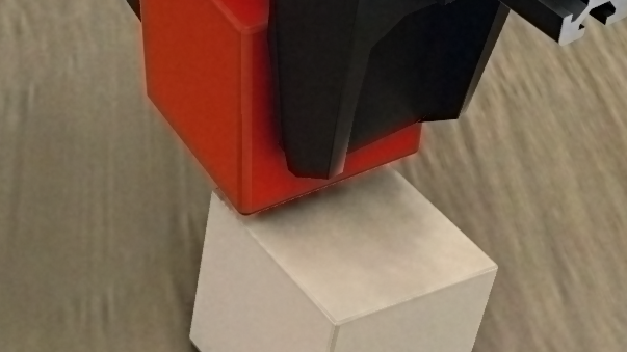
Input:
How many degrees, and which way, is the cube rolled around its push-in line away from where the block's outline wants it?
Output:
4° clockwise.

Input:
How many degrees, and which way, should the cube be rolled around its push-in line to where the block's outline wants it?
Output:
4° counterclockwise.

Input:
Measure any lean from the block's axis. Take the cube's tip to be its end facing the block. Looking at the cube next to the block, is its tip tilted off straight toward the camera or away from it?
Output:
Its tip is tilted off away from the camera.

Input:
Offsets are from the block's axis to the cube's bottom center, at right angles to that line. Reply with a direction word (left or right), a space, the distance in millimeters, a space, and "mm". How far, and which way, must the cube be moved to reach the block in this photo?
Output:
right 13 mm

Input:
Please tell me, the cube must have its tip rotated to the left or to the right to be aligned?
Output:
To the left.

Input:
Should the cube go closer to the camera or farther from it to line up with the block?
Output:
Closer
